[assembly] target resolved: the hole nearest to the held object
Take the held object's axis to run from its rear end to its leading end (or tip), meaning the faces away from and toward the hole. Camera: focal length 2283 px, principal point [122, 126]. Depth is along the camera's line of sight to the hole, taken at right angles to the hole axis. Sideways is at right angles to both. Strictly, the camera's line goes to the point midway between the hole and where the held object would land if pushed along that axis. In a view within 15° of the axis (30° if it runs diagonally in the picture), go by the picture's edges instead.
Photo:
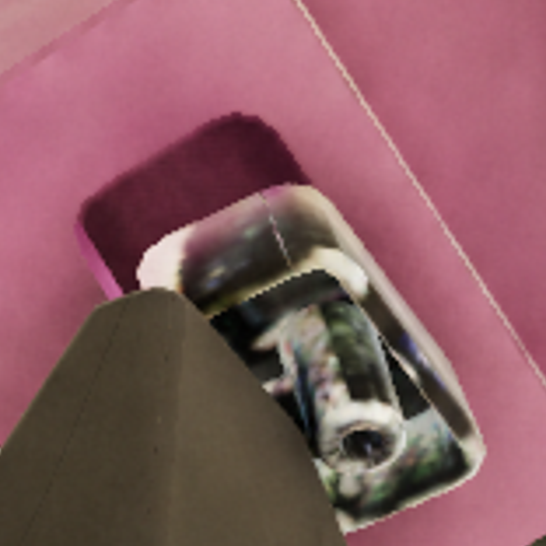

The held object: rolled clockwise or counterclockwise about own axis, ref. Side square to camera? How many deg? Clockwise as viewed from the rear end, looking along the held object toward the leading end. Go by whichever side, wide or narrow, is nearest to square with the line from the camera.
Counterclockwise, 18.4 deg

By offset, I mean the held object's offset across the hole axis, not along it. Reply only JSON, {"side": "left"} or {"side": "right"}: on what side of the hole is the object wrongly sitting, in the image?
{"side": "right"}

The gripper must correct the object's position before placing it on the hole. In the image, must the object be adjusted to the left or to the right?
To the left
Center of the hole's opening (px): [242, 292]
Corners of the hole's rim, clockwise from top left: [45, 222], [250, 92], [429, 357], [236, 476]
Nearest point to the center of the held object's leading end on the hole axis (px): [258, 329]
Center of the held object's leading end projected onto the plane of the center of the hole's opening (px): [281, 279]

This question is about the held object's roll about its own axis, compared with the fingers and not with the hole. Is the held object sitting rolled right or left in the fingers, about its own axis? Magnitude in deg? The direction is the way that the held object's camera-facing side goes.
Right, 0.2 deg
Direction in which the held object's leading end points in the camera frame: [-0.10, -0.60, 0.80]
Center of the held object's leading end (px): [297, 316]

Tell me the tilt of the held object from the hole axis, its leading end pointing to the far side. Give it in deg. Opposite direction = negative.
-9.8

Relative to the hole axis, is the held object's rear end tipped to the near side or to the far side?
Far side
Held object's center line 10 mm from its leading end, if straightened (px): [342, 417]
